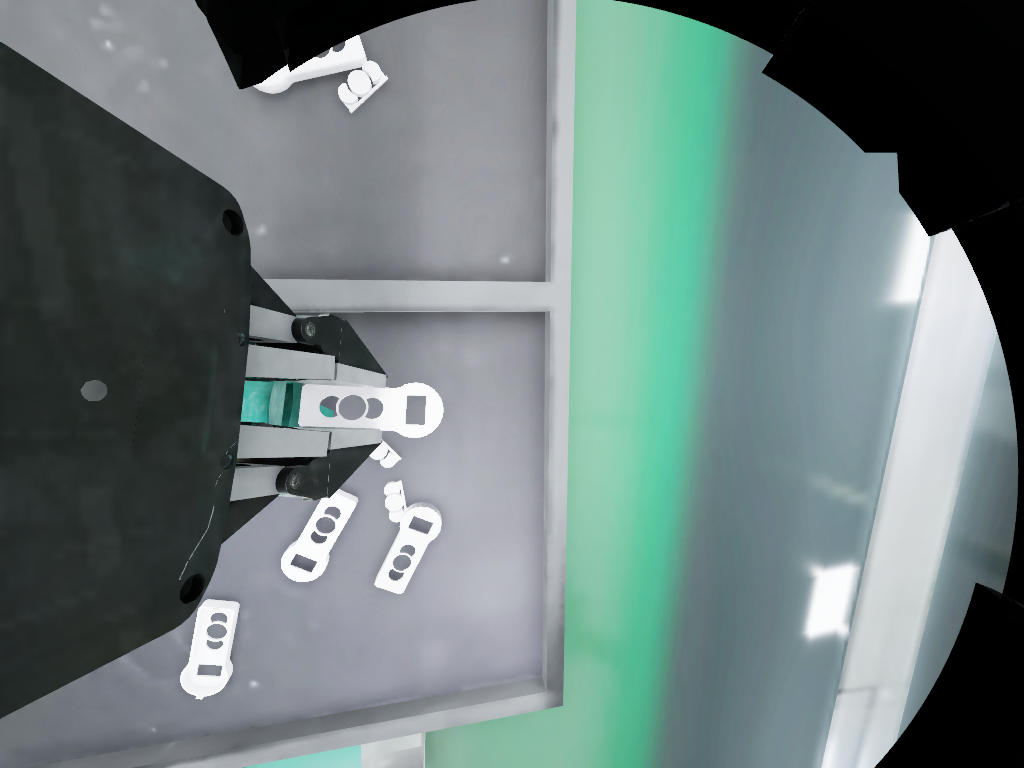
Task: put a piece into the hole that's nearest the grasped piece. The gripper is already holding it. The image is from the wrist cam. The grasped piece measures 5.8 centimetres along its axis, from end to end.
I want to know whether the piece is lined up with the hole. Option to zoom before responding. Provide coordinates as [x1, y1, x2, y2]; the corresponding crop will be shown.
[200, 300, 460, 560]
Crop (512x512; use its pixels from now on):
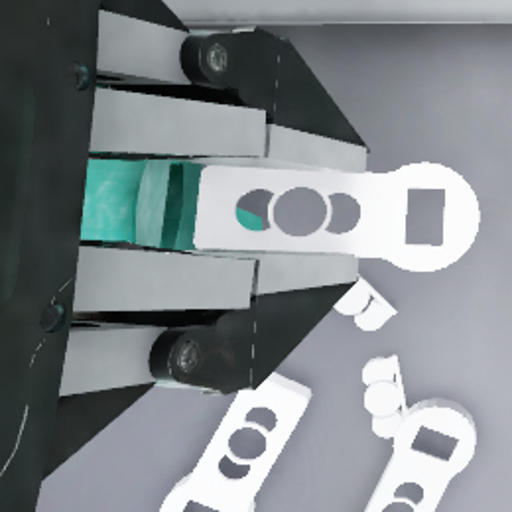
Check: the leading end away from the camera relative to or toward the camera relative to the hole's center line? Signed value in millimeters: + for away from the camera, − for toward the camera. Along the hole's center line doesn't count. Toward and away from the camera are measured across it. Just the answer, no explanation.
6.2
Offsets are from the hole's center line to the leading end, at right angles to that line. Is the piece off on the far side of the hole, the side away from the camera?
Yes
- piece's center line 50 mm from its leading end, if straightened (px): (442, 220)
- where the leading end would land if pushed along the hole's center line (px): (185, 208)
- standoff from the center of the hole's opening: 3.2 mm
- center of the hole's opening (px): (173, 209)
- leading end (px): (201, 209)
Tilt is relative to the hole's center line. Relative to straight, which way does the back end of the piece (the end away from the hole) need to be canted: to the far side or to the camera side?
Camera side
